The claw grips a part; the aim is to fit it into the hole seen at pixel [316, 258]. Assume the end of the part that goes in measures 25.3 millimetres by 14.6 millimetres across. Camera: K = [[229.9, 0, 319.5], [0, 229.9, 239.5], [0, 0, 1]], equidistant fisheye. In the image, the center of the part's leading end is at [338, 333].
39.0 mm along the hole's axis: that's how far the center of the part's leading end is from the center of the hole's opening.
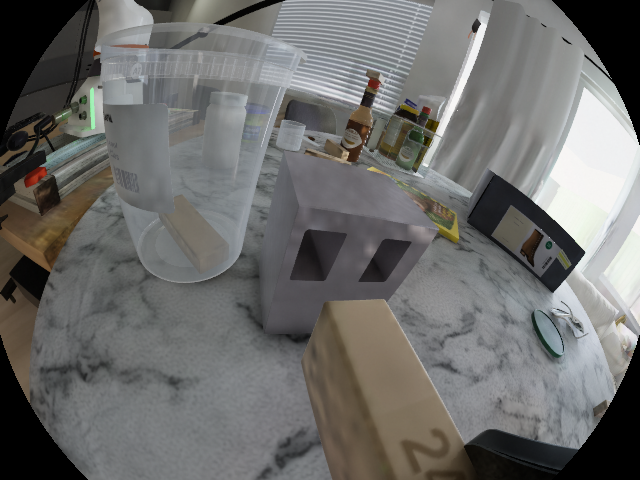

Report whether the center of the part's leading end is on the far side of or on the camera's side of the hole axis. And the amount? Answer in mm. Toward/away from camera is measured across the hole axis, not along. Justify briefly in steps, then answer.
Leading end at [338, 333], hole at [316, 258]
Gap along the axis ≈ 39.0 mm
Pushed straight in, it lands at [307, 231]
Its miss has a component of 27.6 px towards the camera
Scale that way ≈ 1.98 px/mm
Offset = 27.6 / 1.98 = 13.9 mm
Answer: Camera's side, 13.9 mm
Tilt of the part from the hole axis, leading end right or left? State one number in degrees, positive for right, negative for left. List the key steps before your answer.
Leading end at [338, 333]
30 mm back along its center line: [382, 456]
If it were straight, that would be at [377, 456]
The difference has a component of 4.9 px right
At about 5.44 px/mm, that's 4.9 / 5.44 = 0.9 mm
Its tail end leans asin(0.9 / 30) = 2° that way, so its leading end points left
Answer: -2
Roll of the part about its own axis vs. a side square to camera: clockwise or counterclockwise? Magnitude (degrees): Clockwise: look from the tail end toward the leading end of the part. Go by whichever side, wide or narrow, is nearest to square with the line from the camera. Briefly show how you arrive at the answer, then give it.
Across its leading end, its midline runs from [309, 335] to [364, 331]
Square to the camera, that would run from [309, 342] to [366, 323]
So it's rolled about 28° clockwise
Answer: Clockwise, 28°
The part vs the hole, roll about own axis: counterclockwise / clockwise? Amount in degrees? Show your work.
Across its leading end, its midline runs from [309, 335] to [364, 331]
Matched to the hole, that would run from [309, 334] to [364, 331]
So it's rolled about 2° counterclockwise
Answer: Counterclockwise, 2°
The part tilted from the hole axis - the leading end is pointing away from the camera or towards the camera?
Away
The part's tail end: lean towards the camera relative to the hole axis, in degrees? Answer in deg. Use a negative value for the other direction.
7
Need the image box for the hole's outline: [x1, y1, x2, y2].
[289, 228, 347, 281]
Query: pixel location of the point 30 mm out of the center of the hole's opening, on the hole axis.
[337, 325]
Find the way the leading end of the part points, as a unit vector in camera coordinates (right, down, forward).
[-0.23, -0.54, 0.81]
